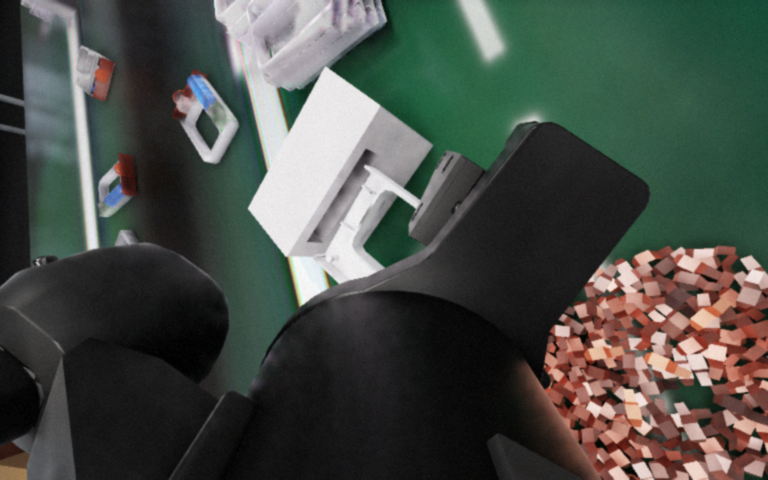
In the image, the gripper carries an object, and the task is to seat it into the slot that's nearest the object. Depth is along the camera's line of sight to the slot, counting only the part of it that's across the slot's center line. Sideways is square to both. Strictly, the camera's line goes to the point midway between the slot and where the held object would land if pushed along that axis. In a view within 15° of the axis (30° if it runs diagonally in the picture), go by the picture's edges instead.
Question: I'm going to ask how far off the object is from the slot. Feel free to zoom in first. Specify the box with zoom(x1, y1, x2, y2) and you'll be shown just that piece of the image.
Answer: zoom(230, 60, 440, 270)
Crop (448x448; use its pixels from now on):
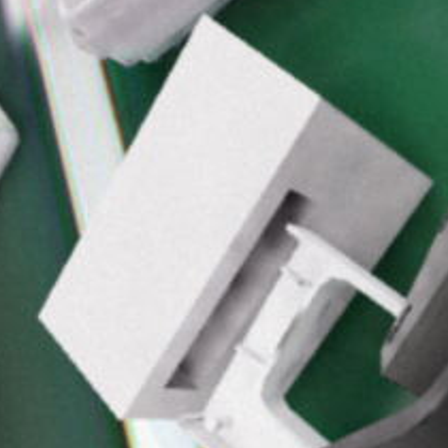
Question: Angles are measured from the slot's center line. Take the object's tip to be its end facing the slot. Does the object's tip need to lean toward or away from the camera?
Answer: It needs to lean away from the camera.
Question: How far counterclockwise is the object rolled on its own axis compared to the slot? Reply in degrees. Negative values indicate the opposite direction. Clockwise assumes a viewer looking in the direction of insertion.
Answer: 1
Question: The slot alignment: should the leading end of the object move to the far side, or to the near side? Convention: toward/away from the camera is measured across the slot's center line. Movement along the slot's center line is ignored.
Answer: far side
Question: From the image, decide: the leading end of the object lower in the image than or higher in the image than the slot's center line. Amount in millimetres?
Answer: lower, 6.2 mm
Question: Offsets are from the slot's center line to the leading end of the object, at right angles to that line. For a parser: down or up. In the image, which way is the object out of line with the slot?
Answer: down
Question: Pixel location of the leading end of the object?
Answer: (241, 329)
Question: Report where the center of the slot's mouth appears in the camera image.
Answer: (240, 297)
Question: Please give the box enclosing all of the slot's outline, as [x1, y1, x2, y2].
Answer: [163, 188, 321, 390]
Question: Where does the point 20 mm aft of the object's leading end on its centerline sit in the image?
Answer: (292, 372)
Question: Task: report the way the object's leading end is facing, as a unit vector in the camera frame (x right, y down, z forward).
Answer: [-0.72, -0.59, 0.37]
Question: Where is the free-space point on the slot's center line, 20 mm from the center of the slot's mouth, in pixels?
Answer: (283, 339)
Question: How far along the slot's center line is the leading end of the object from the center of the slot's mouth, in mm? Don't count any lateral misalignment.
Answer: 12.4 mm
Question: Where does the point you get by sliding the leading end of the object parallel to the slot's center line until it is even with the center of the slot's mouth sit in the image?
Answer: (215, 303)
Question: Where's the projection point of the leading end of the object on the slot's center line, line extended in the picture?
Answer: (266, 323)
